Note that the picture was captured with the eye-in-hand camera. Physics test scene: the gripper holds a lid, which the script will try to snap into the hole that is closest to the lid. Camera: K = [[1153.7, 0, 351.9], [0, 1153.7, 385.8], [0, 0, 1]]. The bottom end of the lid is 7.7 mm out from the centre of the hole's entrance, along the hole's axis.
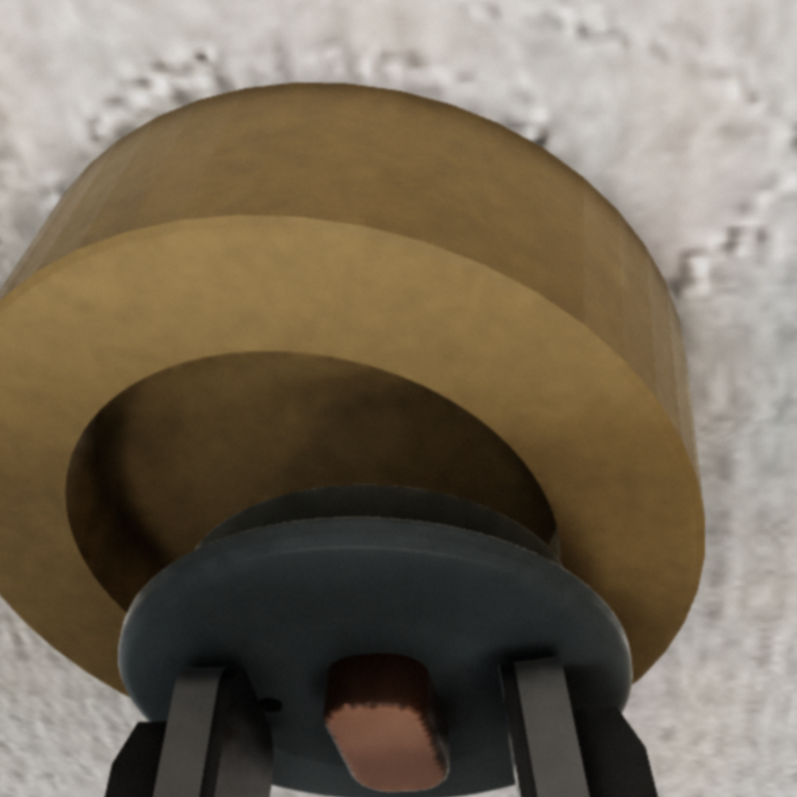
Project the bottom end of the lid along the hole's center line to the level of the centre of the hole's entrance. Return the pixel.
(384, 557)
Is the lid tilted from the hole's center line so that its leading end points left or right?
Left
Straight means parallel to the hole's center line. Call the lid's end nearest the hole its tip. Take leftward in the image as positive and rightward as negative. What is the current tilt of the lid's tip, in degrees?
6°
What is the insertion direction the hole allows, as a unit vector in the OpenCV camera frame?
[0.15, -0.64, 0.76]
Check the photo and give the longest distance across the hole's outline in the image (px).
502
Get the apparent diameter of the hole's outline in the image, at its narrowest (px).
334
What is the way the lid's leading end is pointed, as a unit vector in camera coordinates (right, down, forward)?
[0.05, -0.73, 0.68]
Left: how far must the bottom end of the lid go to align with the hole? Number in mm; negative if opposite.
+10.1
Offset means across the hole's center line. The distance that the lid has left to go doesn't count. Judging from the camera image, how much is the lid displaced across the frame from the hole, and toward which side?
10.1 mm toward the right
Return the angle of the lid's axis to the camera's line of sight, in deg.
57
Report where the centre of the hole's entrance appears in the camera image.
(307, 547)
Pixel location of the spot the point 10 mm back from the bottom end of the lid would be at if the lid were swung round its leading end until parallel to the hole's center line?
(365, 668)
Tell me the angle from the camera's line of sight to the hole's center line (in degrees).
49
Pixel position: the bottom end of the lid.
(376, 603)
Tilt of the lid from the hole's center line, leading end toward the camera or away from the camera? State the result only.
Toward
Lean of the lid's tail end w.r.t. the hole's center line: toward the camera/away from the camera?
Away
